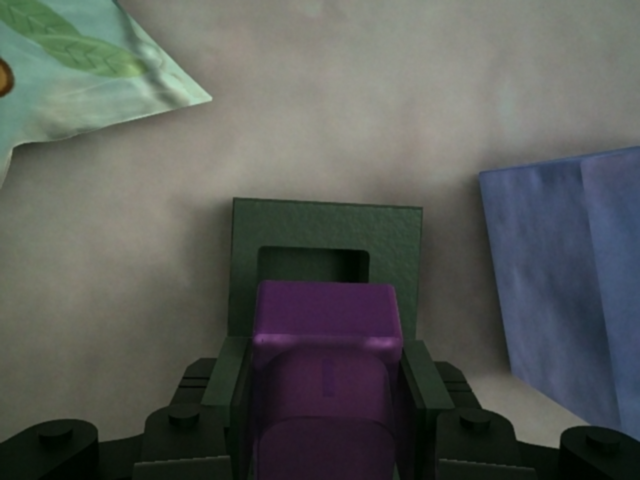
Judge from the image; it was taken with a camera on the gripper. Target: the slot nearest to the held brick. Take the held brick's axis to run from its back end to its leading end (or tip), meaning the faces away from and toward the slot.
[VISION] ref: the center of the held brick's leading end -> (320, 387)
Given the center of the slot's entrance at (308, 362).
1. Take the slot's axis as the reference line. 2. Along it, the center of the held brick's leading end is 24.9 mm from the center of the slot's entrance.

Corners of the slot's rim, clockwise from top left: (257, 245), (370, 250), (358, 476), (247, 475)
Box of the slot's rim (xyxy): [247, 245, 370, 476]
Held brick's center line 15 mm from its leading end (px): (321, 435)
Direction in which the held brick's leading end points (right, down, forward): [-0.01, -0.53, 0.85]
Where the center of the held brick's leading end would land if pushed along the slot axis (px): (310, 363)
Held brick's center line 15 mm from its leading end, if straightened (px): (328, 405)
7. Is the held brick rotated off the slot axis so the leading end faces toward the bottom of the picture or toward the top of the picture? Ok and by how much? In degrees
29° up
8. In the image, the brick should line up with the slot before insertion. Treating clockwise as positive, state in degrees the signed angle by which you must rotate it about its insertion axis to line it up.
+2°
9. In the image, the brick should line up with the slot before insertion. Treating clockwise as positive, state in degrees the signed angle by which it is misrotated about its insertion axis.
-2°
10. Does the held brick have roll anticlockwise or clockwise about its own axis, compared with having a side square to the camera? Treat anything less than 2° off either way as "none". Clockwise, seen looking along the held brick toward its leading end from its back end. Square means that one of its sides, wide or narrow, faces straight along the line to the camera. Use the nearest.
Clockwise
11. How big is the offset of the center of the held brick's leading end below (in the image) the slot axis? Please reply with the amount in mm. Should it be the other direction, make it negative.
0.2
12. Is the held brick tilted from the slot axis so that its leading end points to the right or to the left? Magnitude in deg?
5° right
